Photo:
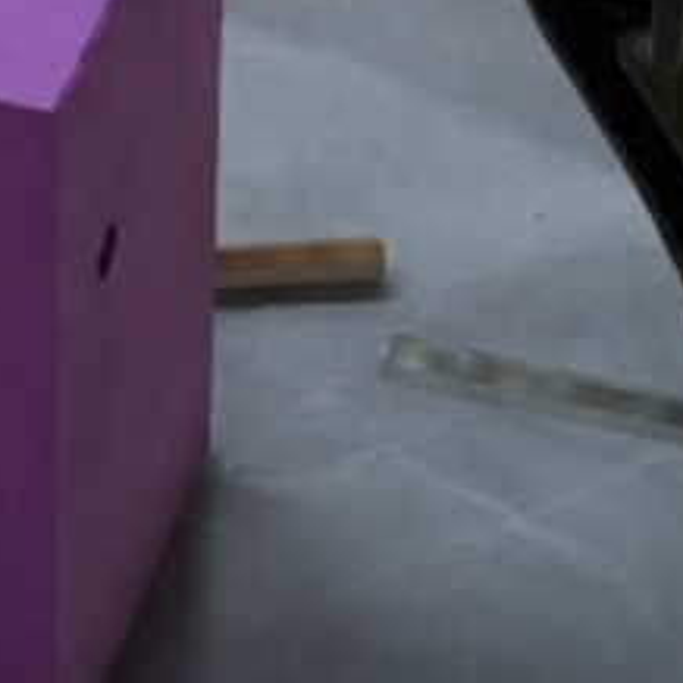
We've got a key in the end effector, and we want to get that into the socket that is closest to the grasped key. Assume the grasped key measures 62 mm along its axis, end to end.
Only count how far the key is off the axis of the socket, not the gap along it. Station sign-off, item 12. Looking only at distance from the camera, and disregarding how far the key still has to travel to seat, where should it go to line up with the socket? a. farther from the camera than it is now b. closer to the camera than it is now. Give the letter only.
a

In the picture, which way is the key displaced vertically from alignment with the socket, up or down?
Down

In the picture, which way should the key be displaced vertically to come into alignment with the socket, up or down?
Up

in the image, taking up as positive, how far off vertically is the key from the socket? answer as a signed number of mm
-4 mm
